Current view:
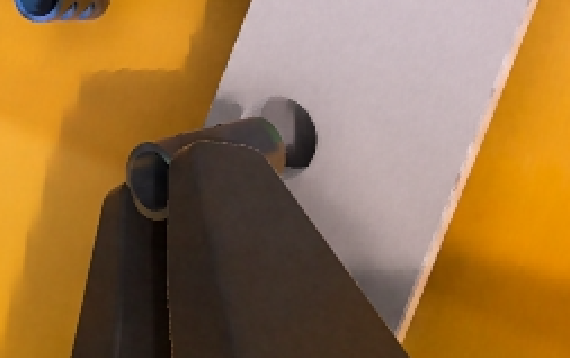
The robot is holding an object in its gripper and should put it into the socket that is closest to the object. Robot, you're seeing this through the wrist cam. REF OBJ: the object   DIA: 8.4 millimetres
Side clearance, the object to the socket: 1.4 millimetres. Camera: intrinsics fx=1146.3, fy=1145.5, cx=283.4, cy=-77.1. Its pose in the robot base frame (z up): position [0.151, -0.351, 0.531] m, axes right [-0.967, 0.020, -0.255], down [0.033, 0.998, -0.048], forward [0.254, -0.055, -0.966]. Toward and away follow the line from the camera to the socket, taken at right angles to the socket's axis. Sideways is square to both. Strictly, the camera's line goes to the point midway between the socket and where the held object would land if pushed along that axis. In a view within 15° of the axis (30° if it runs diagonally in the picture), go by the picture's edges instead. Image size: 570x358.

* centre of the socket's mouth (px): [276, 138]
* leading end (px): [260, 150]
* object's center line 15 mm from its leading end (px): [171, 175]
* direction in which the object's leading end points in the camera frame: [0.63, -0.03, 0.77]
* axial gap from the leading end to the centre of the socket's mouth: 15.7 mm
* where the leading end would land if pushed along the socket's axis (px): [292, 133]
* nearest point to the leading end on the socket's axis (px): [242, 155]
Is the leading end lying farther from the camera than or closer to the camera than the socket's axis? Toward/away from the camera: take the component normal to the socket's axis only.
closer
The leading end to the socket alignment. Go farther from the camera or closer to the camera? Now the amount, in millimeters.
farther, 2.3 mm
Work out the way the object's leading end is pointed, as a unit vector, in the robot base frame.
[-0.42, -0.06, -0.91]
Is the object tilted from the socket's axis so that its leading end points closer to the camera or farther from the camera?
closer
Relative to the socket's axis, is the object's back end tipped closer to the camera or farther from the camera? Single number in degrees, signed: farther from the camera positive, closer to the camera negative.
24
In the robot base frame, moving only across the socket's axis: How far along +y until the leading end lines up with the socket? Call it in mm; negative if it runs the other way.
0.6
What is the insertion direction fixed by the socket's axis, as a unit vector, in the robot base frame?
[0.00, 0.00, -1.00]
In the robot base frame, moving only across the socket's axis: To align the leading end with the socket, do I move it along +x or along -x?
+x
